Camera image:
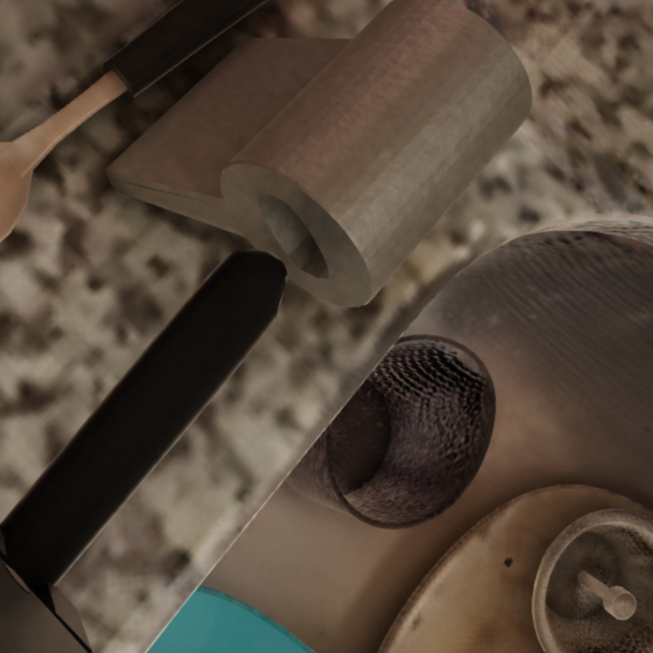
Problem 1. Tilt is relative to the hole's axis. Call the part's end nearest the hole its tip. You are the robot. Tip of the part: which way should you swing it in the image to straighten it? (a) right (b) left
a

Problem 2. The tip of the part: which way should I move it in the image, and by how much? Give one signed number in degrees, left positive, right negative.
-2°

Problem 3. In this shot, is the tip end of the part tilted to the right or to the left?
It's tilted to the left.

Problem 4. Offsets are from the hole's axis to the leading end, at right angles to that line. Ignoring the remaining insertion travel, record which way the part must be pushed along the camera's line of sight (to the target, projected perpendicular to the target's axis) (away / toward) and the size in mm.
Toward, 7 mm

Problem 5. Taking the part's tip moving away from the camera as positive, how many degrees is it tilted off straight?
15°

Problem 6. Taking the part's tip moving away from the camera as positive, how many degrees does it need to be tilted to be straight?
-15°
